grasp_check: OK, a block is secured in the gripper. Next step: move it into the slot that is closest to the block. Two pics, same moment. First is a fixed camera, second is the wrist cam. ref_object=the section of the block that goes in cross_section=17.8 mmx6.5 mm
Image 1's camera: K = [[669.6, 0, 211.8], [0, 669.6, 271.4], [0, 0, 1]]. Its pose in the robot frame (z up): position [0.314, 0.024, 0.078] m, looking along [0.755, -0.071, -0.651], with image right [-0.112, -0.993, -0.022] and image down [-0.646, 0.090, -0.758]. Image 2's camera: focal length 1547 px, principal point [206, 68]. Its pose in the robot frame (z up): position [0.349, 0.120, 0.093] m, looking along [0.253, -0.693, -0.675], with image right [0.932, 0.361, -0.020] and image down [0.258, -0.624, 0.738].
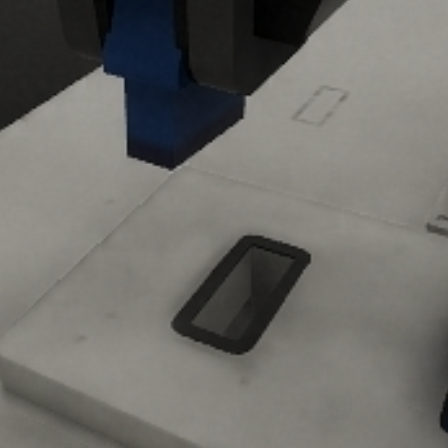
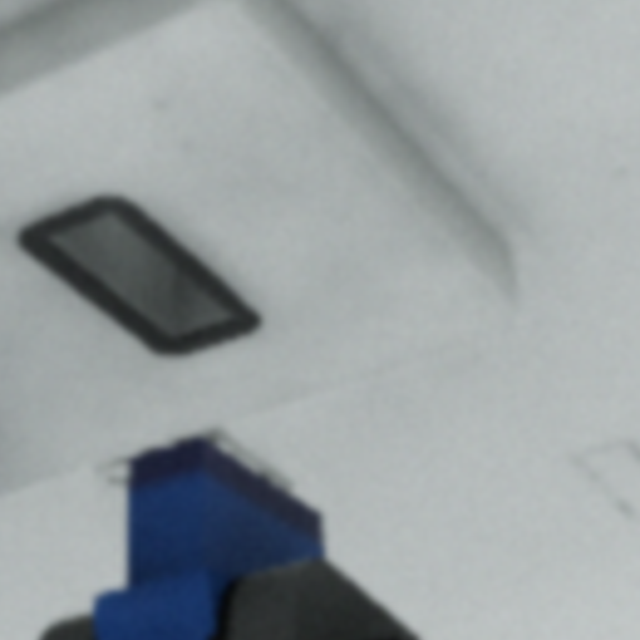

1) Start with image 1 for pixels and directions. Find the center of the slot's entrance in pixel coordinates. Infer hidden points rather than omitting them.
[245, 288]

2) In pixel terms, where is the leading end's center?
[189, 135]

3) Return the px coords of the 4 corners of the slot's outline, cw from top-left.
[251, 242], [297, 257], [237, 342], [187, 323]

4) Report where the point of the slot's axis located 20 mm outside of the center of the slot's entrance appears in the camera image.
[246, 165]

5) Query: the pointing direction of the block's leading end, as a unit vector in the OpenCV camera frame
[-0.04, 0.80, 0.60]

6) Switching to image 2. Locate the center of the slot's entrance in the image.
[143, 281]

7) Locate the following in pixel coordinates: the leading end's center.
[229, 487]

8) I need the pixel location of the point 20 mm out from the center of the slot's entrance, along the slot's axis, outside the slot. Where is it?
[131, 492]

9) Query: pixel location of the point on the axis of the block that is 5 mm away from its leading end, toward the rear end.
[230, 551]

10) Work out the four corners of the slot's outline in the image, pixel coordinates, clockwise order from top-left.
[41, 239], [112, 211], [239, 321], [171, 345]

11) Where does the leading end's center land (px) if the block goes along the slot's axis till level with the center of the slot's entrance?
[232, 257]

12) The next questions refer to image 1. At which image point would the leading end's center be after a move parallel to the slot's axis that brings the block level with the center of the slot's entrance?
[195, 266]

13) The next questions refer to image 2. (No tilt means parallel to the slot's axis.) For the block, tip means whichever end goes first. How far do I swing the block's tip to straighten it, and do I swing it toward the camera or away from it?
5°, away from the camera

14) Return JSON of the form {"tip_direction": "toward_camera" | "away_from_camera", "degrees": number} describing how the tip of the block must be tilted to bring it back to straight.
{"tip_direction": "away_from_camera", "degrees": 5}

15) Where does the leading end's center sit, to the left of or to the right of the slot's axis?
Right

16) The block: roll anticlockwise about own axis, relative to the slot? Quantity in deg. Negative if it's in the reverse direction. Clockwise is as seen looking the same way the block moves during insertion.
-1

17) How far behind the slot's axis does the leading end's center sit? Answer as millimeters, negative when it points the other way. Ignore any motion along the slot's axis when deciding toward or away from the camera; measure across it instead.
-4

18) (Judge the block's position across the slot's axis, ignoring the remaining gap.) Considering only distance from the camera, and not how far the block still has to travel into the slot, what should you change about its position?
Move it farther from the camera

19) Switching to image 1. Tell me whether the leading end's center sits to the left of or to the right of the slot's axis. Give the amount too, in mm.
7 mm left

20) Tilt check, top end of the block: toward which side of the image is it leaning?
Right
